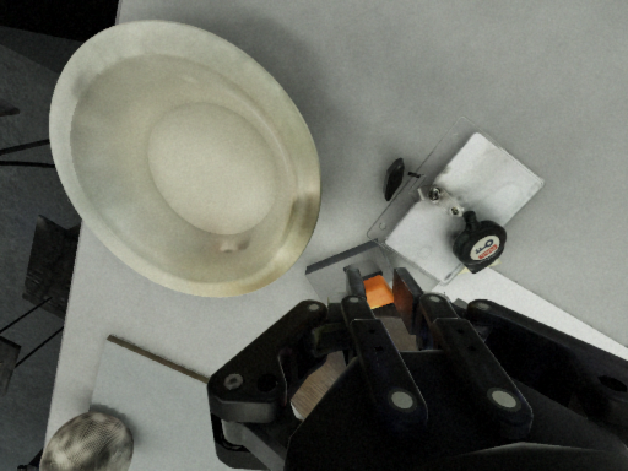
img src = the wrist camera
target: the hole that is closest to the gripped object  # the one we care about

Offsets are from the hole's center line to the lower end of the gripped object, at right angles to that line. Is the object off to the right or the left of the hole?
It's off to the right.
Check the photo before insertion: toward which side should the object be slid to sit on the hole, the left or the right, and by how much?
The left, 5.2 mm
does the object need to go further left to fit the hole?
yes
